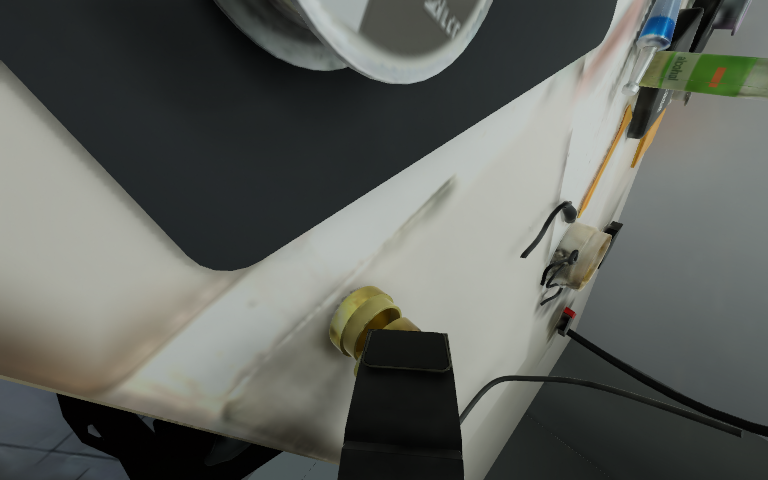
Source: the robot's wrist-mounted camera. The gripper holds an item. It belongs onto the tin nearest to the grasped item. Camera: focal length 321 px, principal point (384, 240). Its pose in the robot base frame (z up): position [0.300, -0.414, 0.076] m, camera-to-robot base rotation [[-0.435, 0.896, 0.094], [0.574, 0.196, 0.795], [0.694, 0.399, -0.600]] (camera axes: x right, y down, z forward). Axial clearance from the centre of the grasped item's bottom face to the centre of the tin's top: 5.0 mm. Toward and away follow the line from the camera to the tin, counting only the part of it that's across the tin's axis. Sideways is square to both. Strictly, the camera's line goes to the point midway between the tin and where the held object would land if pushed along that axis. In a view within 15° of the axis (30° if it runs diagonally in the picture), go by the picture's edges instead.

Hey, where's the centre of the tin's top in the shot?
(379, 334)

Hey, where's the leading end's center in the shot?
(383, 348)

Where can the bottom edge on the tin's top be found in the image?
(357, 362)

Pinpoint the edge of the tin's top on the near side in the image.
(366, 322)

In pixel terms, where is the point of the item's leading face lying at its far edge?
(392, 355)

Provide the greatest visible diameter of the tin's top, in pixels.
68 px

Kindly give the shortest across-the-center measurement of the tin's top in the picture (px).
32 px

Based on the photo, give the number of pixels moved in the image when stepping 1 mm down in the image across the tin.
2.5

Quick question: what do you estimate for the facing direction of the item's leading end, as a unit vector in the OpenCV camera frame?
[-0.69, -0.51, 0.52]

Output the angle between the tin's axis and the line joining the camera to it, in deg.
62 deg

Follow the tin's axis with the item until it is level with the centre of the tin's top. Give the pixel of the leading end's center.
(374, 340)

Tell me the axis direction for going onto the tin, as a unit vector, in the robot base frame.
[0.00, 0.00, -1.00]

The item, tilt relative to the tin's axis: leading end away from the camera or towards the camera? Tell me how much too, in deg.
Towards, 7 deg

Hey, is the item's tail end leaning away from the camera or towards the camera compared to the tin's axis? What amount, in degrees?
Away, 7 deg

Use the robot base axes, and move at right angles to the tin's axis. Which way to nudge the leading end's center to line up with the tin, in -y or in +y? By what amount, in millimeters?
+y, 1.2 mm

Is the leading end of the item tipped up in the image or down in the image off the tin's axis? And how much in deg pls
Up, 4 deg

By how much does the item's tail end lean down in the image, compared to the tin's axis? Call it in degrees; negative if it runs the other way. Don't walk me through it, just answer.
4

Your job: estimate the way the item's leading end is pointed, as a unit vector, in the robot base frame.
[-0.11, -0.08, -0.99]

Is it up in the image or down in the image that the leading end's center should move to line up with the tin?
Up

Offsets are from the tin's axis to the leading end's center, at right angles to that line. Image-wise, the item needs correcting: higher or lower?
Higher

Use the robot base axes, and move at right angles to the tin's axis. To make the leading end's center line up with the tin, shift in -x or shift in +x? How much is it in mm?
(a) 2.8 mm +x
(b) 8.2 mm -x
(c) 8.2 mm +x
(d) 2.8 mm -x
d

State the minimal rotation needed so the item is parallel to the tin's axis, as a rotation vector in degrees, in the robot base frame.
[5, -6, 0]
